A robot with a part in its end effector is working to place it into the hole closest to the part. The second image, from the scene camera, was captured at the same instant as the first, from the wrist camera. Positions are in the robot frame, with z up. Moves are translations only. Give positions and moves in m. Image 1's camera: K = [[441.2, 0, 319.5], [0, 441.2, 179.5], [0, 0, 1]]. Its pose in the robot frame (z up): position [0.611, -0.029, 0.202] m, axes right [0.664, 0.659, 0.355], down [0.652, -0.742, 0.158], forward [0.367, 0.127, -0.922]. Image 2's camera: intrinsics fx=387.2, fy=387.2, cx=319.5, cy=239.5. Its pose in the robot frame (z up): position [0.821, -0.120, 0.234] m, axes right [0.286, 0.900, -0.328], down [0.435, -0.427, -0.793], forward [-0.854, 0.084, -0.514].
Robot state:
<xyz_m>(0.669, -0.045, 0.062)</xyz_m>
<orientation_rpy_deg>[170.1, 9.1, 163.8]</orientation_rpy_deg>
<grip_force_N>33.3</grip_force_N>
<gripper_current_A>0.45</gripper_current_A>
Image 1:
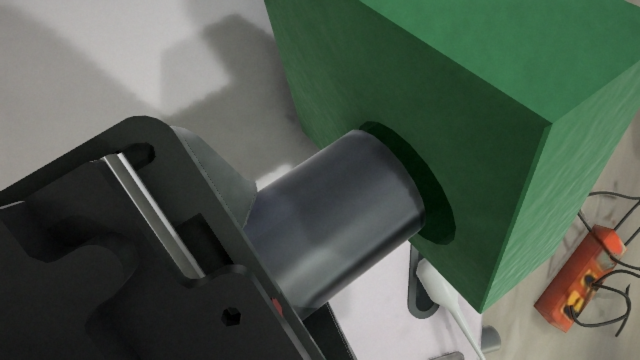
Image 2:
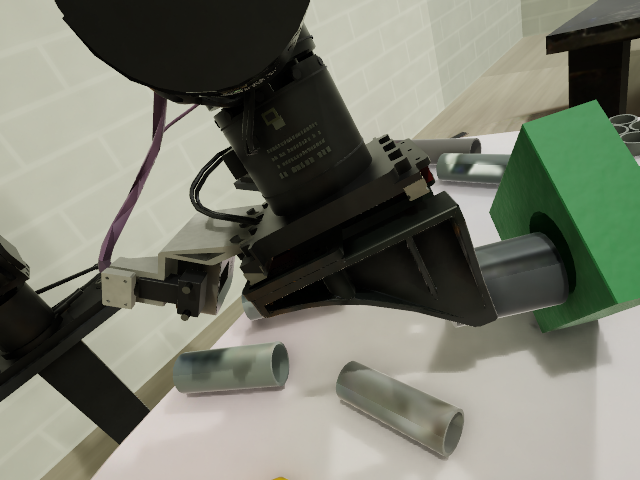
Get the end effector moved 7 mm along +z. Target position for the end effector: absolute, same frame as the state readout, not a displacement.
(0.669, -0.045, 0.069)
